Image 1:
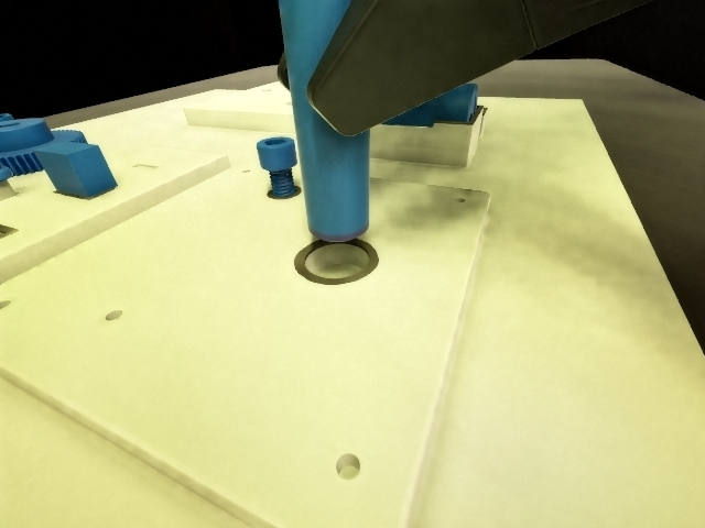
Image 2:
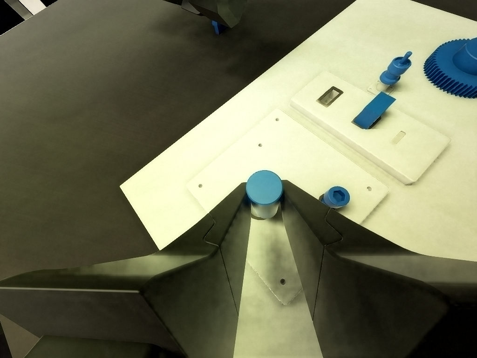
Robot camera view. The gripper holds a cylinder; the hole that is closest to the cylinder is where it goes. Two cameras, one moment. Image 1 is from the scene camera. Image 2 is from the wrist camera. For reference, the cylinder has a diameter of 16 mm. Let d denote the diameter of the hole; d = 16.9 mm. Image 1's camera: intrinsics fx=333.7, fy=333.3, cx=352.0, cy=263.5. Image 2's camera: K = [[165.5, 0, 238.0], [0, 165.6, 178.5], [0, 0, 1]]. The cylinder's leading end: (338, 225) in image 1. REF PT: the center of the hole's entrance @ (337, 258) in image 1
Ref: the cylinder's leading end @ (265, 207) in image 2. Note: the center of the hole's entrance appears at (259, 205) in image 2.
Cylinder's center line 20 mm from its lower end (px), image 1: (334, 149)
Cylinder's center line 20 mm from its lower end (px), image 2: (265, 201)
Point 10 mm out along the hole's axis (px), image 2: (259, 202)
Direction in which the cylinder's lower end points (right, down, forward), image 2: [0.17, 0.34, 0.93]
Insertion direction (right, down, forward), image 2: [0.11, 0.34, 0.93]
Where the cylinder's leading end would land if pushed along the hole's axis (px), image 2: (265, 208)
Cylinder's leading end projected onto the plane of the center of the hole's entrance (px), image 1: (340, 248)

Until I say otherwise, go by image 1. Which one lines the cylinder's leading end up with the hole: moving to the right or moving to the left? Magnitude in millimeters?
1 mm left

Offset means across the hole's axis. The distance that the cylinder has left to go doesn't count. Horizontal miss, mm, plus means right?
1 mm

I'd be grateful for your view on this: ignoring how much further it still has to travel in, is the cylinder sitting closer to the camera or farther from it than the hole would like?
farther

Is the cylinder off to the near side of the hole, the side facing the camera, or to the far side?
far

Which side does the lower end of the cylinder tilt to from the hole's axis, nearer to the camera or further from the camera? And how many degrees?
3.1 degrees further

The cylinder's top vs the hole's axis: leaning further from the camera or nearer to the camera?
Nearer
